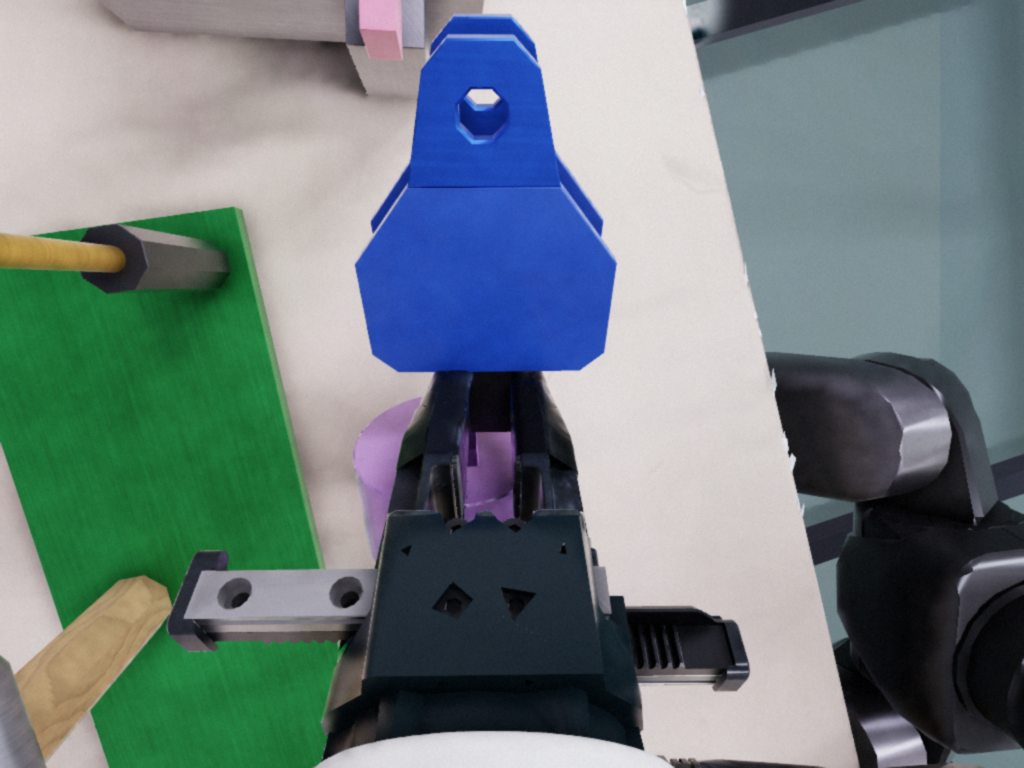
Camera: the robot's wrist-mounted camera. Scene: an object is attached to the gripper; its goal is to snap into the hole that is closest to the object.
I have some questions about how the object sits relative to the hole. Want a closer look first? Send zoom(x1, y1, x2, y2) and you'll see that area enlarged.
zoom(300, 40, 780, 520)
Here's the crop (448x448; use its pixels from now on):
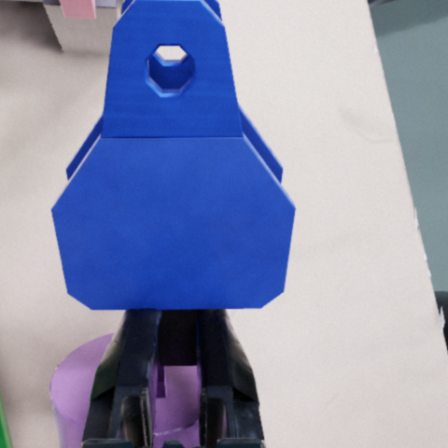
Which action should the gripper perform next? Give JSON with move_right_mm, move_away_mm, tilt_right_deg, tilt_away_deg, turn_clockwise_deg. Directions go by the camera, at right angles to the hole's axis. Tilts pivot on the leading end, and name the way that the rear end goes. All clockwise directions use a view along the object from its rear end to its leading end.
{"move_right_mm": -12.5, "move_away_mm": -0.2, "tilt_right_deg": 1, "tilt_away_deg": 11, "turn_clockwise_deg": -5}
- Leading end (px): [178, 340]
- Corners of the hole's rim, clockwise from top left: [120, 353], [163, 350], [167, 397], [118, 400]
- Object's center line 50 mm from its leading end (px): [175, 205]
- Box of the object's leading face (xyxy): [159, 316, 197, 366]
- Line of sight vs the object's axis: 46.9 degrees
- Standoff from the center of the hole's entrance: 12.8 mm
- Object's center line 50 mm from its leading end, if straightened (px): [175, 191]
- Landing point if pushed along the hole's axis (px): [179, 371]
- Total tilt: 11.0 degrees
